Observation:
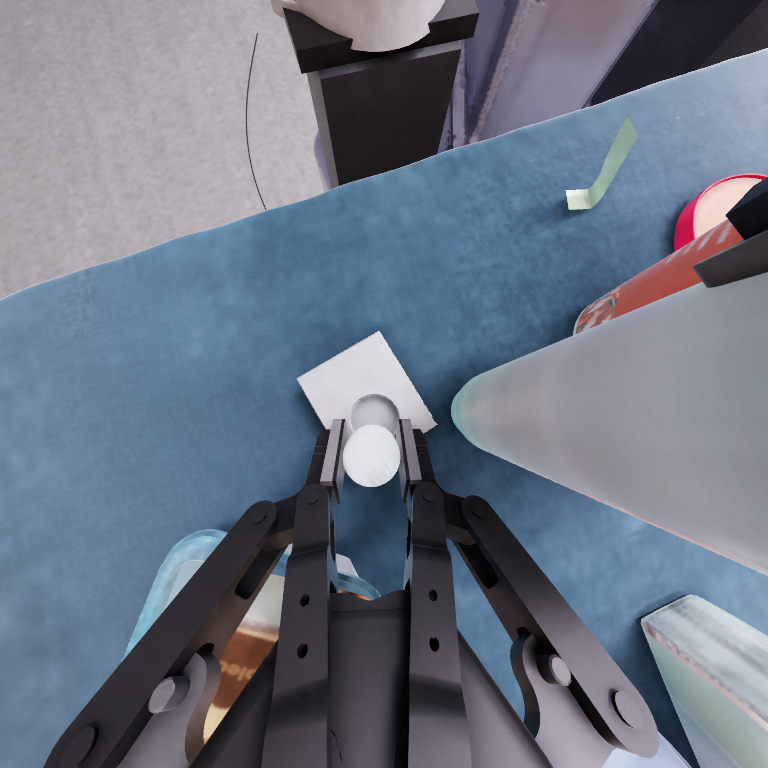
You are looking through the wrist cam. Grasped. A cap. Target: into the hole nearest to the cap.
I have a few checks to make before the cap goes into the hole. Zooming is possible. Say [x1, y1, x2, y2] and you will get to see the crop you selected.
[270, 340, 470, 540]
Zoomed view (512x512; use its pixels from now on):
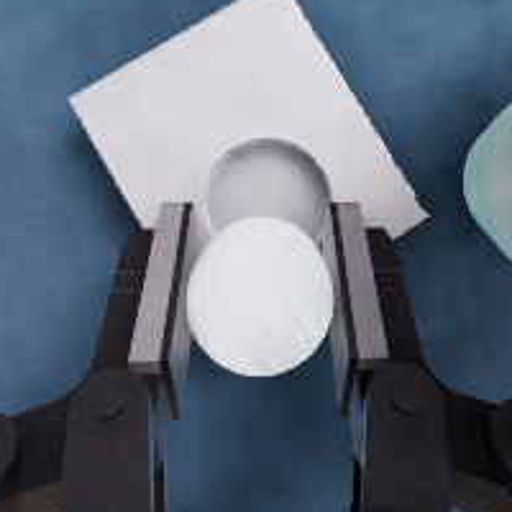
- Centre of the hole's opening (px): (267, 203)
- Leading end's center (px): (261, 284)
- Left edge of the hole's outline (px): (202, 203)
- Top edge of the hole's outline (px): (267, 137)
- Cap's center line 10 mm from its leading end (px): (260, 293)
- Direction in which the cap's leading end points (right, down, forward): [-0.04, 0.10, 0.99]
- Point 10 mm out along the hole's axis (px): (266, 205)
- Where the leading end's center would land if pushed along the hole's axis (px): (262, 273)

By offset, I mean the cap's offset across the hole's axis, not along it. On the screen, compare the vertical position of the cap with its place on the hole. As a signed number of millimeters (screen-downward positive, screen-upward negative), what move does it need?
-17.7 mm

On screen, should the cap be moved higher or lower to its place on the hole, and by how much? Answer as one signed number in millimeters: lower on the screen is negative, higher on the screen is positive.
+17.7 mm
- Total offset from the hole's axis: 17.7 mm
